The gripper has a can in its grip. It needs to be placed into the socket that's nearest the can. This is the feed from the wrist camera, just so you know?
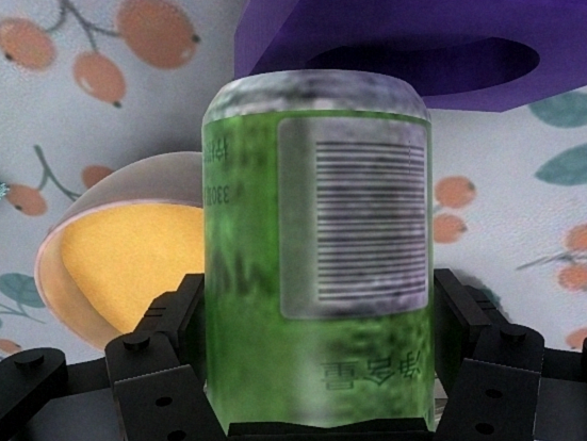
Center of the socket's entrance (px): (416, 71)
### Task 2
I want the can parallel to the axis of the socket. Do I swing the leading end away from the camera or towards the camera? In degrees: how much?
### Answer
Away, 1°
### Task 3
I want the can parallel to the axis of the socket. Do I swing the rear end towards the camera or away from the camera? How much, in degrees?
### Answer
Towards, 1°
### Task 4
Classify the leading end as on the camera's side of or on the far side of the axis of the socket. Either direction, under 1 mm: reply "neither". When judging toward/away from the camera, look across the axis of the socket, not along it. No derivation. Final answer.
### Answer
Camera's side
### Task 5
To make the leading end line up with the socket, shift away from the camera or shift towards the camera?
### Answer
Away
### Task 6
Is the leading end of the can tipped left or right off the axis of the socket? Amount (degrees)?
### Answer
0°
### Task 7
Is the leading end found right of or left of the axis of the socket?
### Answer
Left
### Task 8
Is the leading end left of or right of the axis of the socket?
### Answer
Left
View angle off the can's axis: 78°
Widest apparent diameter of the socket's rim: 238 px
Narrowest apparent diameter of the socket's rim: 62 px
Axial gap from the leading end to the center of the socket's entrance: 6 mm
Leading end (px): (316, 93)
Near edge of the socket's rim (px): (429, 33)
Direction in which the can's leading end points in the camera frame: [-0.01, -1.00, -0.02]
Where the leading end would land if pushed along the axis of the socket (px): (316, 69)
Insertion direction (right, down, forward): [-0.01, -1.00, -0.01]
